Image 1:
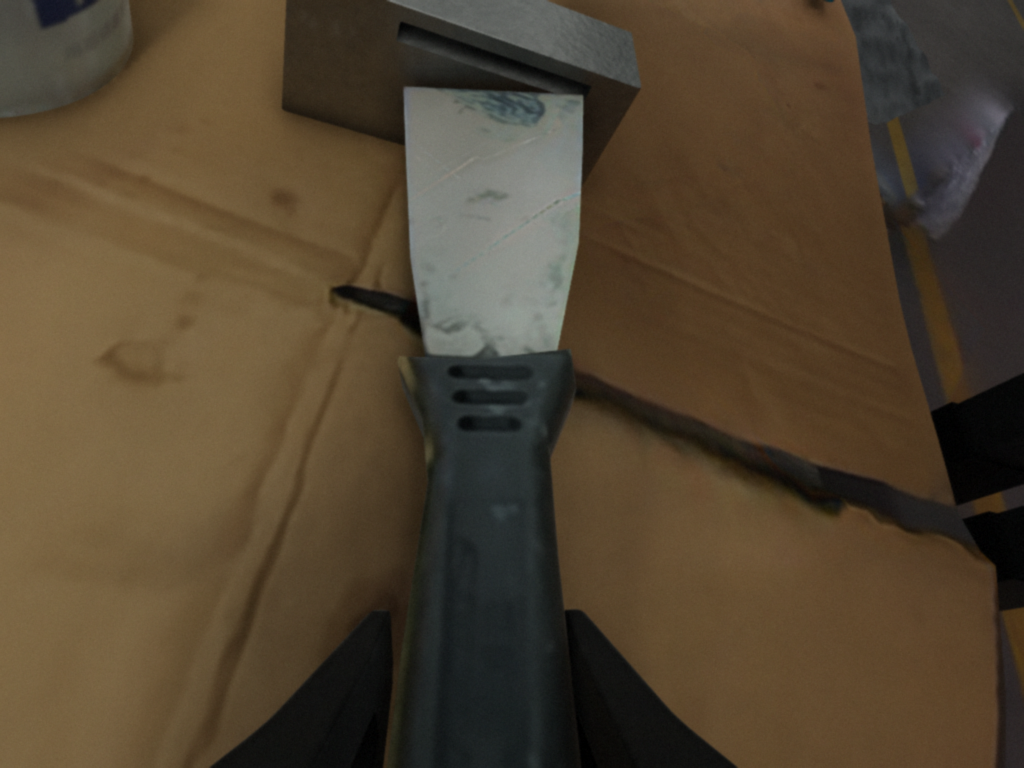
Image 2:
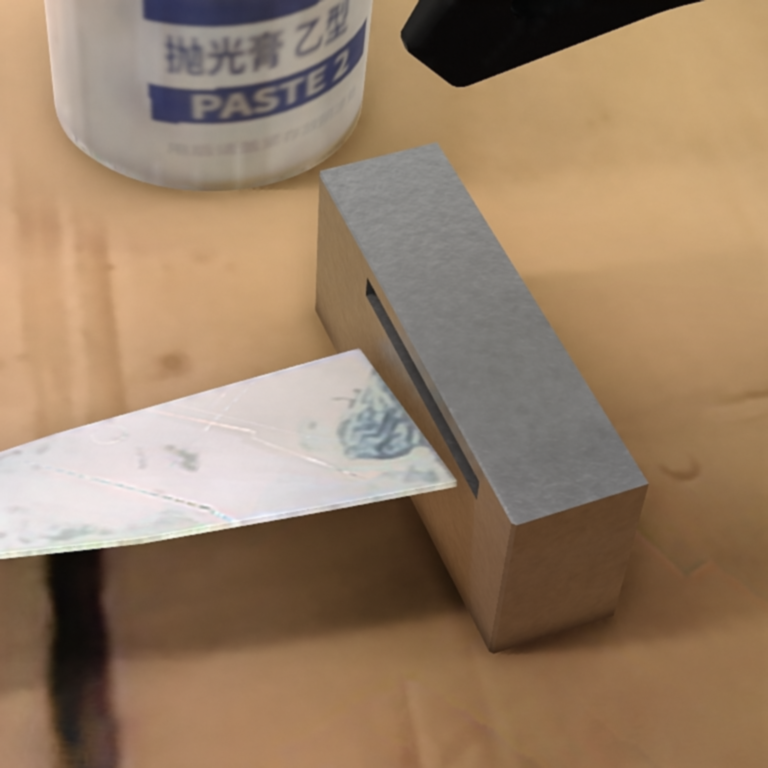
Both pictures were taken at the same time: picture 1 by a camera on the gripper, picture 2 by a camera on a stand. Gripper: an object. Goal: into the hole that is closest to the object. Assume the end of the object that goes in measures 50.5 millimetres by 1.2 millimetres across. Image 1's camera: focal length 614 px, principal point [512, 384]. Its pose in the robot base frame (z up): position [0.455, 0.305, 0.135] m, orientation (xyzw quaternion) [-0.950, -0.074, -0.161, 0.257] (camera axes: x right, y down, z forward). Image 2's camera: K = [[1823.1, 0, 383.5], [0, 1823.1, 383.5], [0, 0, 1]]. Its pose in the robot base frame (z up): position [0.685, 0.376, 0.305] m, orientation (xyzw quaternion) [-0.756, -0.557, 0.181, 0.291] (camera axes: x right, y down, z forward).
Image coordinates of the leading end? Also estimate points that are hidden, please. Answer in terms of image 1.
[493, 92]
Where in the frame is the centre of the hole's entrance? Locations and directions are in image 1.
[497, 64]
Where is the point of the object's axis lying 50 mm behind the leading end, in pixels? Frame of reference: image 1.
[491, 213]
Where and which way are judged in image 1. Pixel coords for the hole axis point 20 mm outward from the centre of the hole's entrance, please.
[497, 111]
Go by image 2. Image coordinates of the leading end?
[406, 413]
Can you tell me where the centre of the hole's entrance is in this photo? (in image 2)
[419, 384]
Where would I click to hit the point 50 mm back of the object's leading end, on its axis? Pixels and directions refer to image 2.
[158, 468]
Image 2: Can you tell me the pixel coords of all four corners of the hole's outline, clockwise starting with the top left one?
[367, 277], [479, 482], [476, 500], [365, 295]
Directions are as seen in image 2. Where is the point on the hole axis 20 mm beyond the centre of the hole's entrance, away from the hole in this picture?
[323, 411]
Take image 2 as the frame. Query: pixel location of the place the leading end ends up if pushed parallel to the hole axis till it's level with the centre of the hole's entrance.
[419, 409]
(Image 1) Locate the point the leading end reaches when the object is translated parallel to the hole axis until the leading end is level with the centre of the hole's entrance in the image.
[493, 85]
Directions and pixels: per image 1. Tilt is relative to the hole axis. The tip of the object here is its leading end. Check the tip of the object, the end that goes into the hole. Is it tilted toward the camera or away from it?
Away from it
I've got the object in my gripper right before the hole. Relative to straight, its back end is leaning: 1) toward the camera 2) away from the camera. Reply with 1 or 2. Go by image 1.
1
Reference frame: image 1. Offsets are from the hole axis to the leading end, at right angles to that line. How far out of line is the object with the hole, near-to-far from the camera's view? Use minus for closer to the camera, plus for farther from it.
+6 mm
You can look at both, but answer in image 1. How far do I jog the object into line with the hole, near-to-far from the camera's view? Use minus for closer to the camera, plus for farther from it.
-6 mm
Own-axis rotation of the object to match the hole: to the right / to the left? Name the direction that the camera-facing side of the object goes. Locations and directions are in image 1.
right
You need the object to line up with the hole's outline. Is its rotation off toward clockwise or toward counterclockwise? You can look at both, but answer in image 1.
It's off toward counterclockwise.
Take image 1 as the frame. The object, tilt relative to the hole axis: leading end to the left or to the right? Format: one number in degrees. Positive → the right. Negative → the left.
0.4
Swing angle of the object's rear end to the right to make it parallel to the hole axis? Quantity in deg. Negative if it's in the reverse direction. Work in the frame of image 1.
0.4
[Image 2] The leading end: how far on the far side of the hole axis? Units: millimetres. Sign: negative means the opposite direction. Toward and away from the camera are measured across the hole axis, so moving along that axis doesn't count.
5
